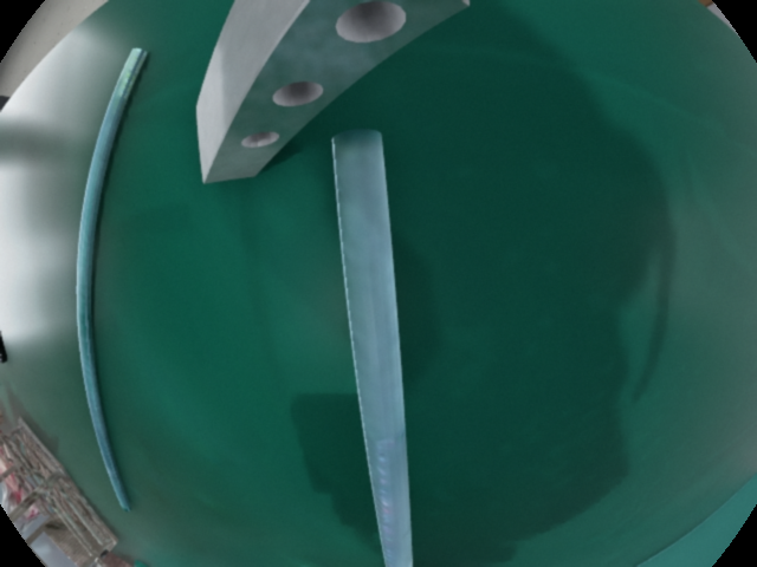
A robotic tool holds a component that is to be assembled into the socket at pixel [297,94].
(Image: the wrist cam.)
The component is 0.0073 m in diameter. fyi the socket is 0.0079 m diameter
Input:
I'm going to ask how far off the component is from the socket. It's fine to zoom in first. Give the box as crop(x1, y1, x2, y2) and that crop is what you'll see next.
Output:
crop(180, 0, 540, 360)
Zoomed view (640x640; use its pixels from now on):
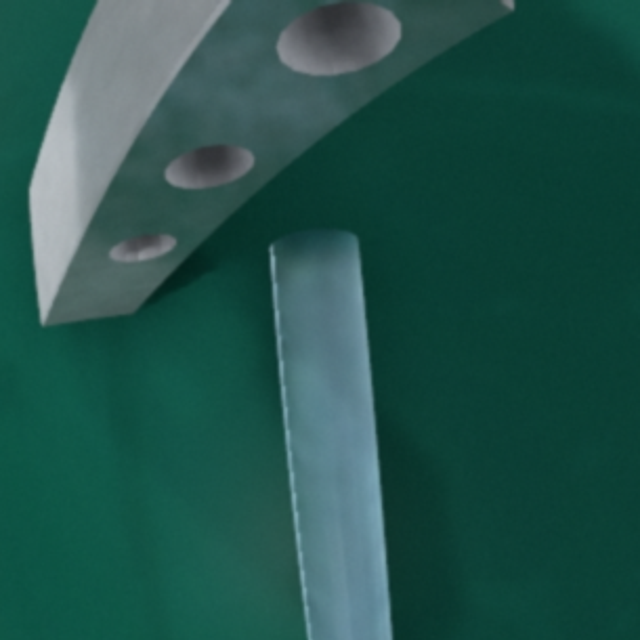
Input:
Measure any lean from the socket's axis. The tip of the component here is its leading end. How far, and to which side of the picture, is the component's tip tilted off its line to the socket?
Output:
6° to the right
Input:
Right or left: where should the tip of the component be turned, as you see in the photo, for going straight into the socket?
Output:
left
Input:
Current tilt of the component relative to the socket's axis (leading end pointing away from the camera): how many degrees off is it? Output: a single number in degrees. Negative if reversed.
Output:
0
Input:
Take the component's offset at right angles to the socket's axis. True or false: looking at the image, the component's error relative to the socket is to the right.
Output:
True
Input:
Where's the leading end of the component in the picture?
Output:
(314, 244)
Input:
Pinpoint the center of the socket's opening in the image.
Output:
(209, 168)
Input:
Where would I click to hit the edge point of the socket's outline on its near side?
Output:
(201, 147)
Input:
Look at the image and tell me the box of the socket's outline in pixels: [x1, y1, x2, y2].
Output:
[165, 145, 254, 188]
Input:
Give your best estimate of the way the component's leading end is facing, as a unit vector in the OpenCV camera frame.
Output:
[-0.09, -0.98, -0.15]
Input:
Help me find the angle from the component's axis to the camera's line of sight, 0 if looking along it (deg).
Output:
71
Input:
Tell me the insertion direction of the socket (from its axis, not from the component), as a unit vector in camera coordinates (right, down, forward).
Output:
[-0.20, -0.97, -0.17]
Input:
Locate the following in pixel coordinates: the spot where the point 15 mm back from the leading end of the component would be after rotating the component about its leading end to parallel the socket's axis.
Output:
(349, 415)
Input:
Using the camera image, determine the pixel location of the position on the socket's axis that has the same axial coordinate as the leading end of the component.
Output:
(225, 262)
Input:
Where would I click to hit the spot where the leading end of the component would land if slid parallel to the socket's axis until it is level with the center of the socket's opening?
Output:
(294, 150)
